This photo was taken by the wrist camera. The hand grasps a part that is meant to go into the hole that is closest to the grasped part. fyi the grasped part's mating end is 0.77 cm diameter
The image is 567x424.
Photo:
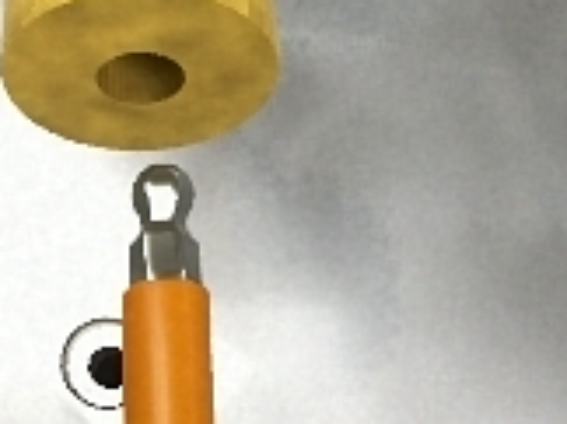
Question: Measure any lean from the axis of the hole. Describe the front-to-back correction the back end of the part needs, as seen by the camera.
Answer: Leaning toward the camera
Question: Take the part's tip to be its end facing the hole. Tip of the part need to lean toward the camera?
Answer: No
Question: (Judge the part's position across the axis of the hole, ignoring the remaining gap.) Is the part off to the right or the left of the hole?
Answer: It's off to the right.
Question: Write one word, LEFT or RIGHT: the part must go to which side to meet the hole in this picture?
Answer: LEFT
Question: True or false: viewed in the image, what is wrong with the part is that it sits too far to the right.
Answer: True
